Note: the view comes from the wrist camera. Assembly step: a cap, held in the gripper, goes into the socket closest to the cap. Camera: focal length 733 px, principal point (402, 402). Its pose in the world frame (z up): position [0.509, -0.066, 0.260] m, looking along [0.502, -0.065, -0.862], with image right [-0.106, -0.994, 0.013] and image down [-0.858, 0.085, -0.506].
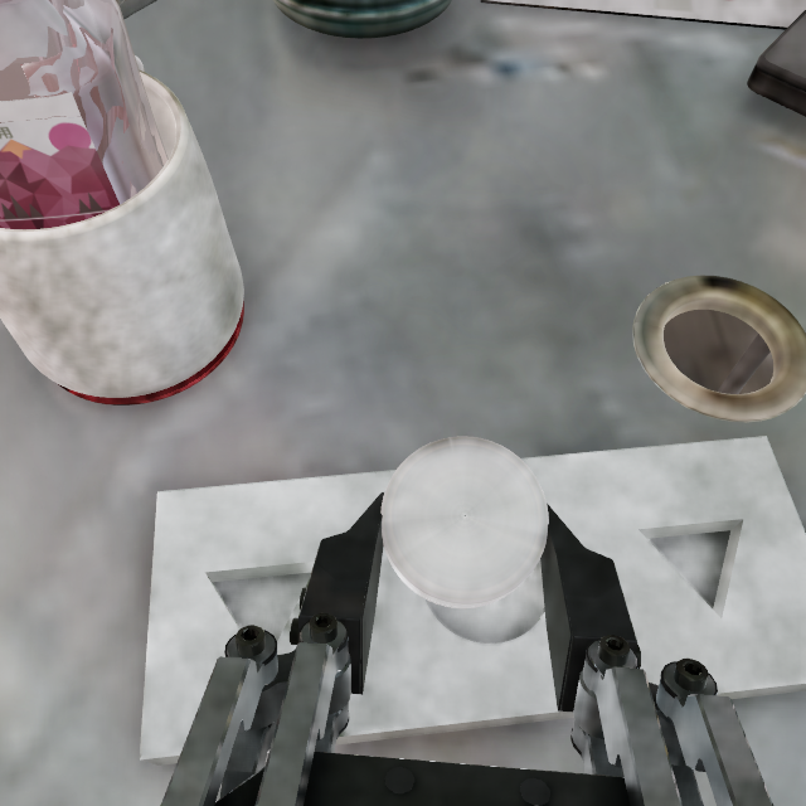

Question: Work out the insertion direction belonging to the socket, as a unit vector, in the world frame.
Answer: [0.00, 0.00, -1.00]

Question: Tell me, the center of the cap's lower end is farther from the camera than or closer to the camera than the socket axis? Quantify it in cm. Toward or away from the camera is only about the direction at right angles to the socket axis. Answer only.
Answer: 0.64 cm closer

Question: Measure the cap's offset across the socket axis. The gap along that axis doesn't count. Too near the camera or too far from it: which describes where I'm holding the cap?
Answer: Too near the camera.

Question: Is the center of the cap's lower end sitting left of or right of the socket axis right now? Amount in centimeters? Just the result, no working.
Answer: 1.12 cm left

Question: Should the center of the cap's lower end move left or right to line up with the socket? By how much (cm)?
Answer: 1.12 cm right

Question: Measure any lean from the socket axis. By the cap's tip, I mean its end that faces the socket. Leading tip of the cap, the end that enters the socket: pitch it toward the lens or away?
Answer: Toward the lens
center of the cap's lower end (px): (461, 526)
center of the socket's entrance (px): (486, 576)
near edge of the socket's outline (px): (467, 640)
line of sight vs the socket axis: 18 degrees
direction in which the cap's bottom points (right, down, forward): [0.03, 0.30, 0.95]
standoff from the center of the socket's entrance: 5.25 cm
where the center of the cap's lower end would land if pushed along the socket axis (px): (448, 583)
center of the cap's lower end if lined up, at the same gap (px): (507, 517)
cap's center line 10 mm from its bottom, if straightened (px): (464, 512)
